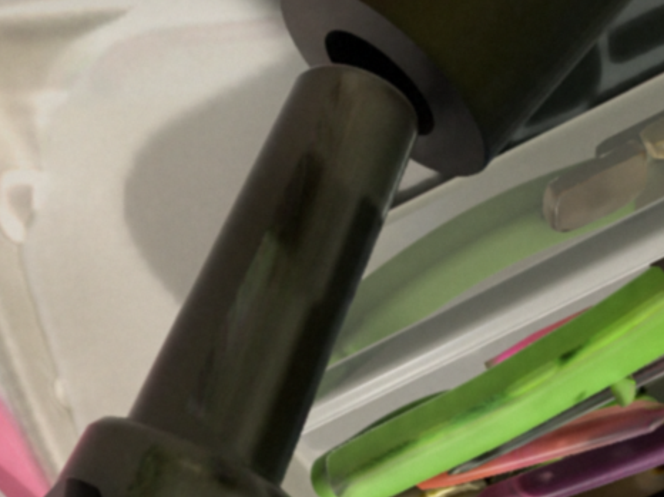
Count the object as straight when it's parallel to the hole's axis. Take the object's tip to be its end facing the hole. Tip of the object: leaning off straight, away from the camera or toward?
Away
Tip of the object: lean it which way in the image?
Right
